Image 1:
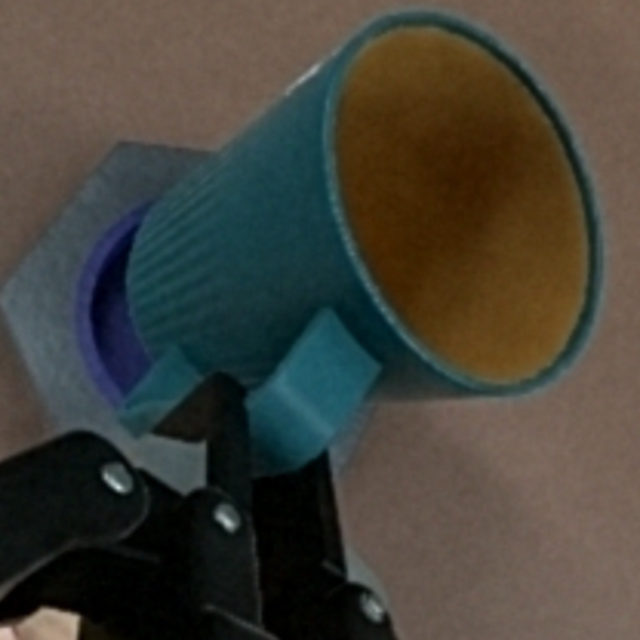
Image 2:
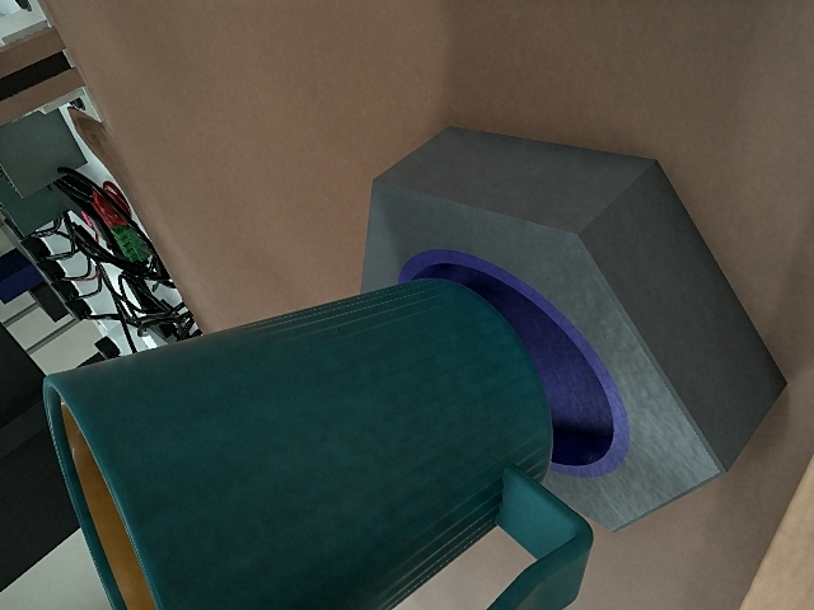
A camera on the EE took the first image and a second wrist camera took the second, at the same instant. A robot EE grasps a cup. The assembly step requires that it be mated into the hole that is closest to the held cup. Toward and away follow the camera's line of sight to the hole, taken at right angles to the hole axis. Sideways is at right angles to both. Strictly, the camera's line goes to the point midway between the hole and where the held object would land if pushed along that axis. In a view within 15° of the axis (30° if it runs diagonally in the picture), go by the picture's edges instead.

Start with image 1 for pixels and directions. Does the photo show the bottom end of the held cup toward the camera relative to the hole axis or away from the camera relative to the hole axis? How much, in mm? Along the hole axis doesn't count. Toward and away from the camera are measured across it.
2.8 mm away
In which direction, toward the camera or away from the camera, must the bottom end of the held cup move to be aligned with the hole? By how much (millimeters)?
2.8 mm toward
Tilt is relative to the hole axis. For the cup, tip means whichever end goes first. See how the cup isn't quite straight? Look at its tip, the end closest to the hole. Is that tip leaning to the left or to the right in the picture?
Left
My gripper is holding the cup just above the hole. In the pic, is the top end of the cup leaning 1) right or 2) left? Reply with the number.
1
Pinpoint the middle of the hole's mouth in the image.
(214,315)
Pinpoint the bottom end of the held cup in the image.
(234,294)
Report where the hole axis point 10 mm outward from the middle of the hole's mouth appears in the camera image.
(221,304)
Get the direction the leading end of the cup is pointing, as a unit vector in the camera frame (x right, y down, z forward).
[-0.53, 0.16, 0.83]
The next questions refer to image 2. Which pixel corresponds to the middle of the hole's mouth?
(500,369)
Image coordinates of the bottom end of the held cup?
(461,391)
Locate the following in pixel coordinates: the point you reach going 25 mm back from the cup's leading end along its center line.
(392,425)
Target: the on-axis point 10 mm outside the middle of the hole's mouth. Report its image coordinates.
(478,390)
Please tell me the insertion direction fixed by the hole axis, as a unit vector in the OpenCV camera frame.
[0.68, -0.58, 0.44]
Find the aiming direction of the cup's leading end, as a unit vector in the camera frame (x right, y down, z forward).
[0.77, -0.28, 0.56]
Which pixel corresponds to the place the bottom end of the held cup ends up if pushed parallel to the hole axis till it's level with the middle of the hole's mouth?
(491,361)
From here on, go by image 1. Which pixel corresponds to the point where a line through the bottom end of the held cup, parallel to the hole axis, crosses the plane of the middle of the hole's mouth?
(224,311)
